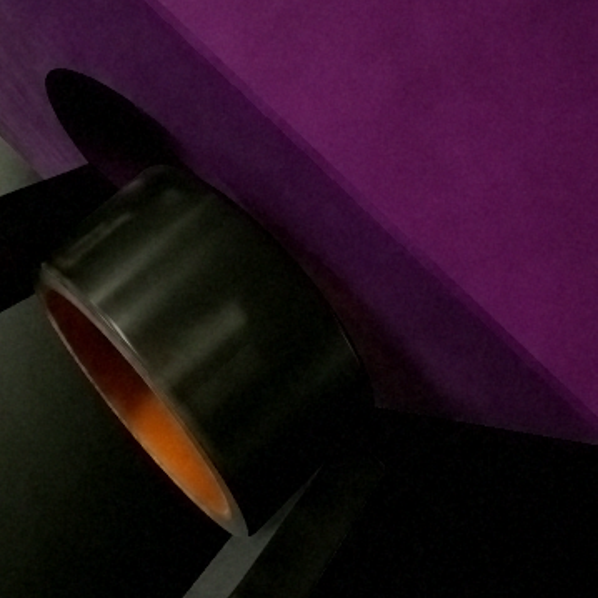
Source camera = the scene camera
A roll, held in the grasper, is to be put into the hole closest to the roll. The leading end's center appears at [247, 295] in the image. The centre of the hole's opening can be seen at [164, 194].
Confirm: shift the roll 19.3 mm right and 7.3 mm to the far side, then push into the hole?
Not yet. That move goes the wrong way. Tilt the roll's rear end 7° right and 5° to the far side, pivoting on its leading end. Move the roll 19.3 mm left and 7.3 mm to the far side. Then guide it straight in.
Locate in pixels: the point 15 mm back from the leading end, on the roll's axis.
[168, 360]
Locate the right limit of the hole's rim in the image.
[290, 312]
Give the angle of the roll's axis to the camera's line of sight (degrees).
72°
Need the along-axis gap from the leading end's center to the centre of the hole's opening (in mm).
4.4 mm
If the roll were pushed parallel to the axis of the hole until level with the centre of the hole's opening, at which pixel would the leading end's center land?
[267, 273]
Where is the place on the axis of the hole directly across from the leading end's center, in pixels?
[145, 214]
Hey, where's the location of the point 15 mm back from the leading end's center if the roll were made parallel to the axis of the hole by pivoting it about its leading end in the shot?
[176, 371]
